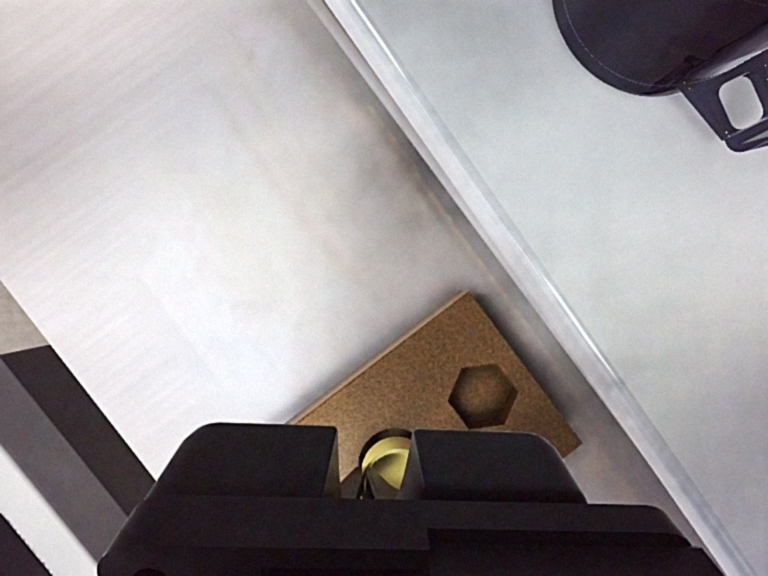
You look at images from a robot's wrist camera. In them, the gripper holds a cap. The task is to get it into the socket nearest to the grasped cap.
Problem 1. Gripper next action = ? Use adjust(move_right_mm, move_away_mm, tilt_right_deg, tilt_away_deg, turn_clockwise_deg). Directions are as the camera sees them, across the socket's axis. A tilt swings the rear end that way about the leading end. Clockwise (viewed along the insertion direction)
adjust(-0.2, -2.2, 0, 2, 0)
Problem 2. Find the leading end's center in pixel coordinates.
(396, 470)
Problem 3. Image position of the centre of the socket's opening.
(394, 464)
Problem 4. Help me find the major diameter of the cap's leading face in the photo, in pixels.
70 px
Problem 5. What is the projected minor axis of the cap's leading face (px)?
68 px
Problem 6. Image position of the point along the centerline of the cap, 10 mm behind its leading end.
(397, 482)
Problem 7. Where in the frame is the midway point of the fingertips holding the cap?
(363, 476)
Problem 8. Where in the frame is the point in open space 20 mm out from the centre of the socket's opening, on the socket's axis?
(398, 491)
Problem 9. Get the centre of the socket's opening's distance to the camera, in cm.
17.6 cm
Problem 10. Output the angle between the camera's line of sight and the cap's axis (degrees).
27 deg
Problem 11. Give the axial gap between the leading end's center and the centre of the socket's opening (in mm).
1.3 mm
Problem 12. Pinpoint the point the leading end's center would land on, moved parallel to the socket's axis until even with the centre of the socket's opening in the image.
(395, 468)
